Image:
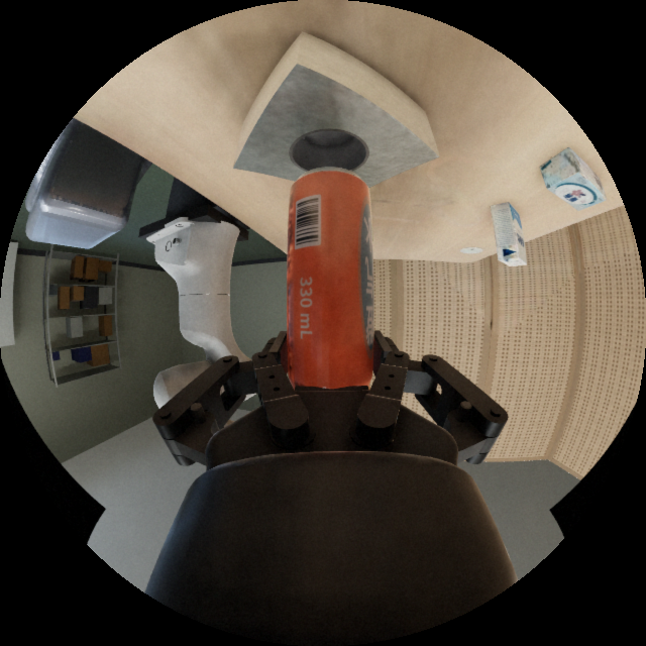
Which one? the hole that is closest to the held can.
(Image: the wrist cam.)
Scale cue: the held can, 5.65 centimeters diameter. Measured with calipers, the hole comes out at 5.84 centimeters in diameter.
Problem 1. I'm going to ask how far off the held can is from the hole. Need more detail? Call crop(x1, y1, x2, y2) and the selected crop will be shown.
crop(120, 20, 520, 420)
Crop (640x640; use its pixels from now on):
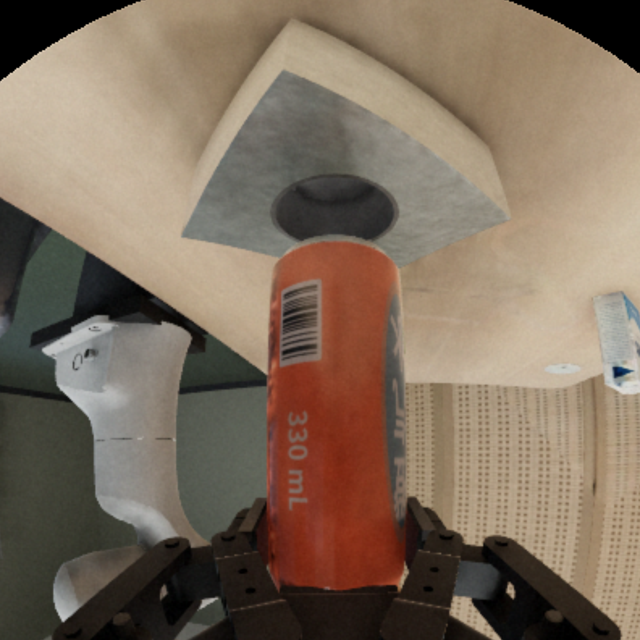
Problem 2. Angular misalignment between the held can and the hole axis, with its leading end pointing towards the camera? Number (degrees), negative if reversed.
-1
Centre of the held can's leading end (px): (334, 264)
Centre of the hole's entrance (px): (334, 215)
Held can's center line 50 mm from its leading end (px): (336, 365)
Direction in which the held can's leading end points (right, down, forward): [0.00, -1.00, -0.05]
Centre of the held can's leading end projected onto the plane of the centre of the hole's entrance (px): (333, 211)
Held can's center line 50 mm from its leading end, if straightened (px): (336, 365)
